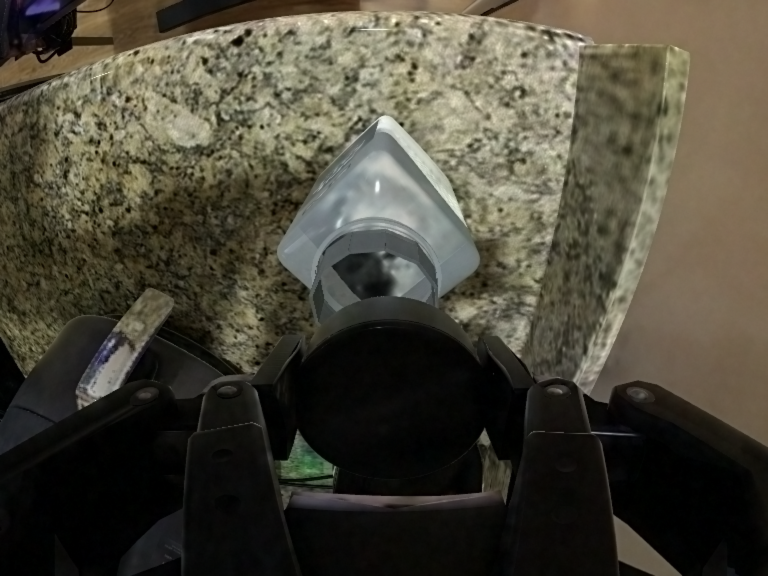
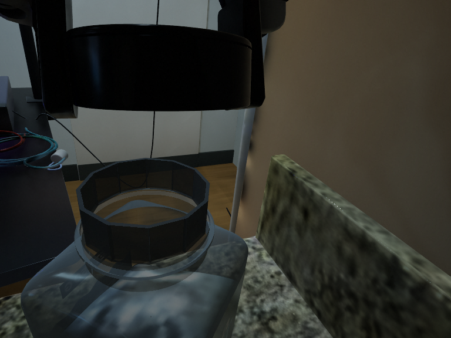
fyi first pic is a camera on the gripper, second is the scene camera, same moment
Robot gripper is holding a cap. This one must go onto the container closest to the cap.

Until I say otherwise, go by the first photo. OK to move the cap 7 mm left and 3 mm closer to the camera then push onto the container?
Not yet. Tilt the cap's back end 12 degrees farther from the camera, pivoting on its leading end. Then make that move, and guide it straight on.
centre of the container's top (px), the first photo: x=374, y=306
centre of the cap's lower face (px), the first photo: x=391, y=377
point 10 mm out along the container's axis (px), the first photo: x=373, y=322
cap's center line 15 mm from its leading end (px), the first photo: x=391, y=407
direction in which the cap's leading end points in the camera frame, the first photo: [0.01, -0.35, 0.94]
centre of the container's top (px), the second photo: x=147, y=186
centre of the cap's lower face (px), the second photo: x=166, y=103
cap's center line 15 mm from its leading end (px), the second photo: x=164, y=55
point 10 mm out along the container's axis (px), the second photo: x=146, y=163
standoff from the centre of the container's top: 33 mm
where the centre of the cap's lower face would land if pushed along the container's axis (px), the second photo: x=166, y=188
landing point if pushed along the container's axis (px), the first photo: x=391, y=313
